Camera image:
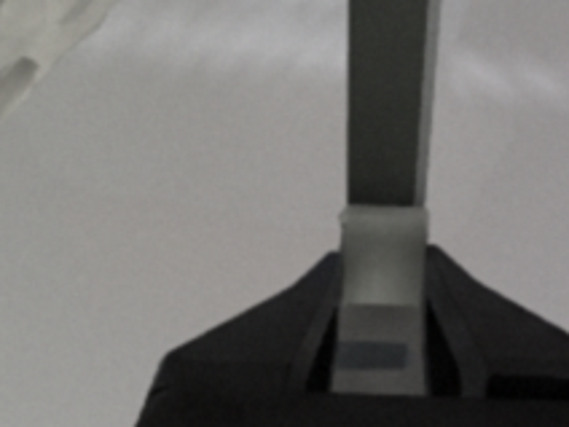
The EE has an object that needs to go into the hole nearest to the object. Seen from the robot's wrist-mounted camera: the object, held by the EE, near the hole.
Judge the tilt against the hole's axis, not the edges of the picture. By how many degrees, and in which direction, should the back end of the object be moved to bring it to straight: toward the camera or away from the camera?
20°, toward the camera

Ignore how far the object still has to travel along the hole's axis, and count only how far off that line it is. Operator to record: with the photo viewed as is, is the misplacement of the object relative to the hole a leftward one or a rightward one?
Rightward

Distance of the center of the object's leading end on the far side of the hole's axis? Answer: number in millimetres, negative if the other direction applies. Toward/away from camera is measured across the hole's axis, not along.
0.1
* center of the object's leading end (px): (382, 303)
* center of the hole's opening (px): (370, 356)
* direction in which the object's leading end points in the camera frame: [-0.03, 0.82, 0.57]
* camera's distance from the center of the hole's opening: 20.0 cm
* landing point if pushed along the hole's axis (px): (378, 356)
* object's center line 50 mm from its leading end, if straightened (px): (390, 170)
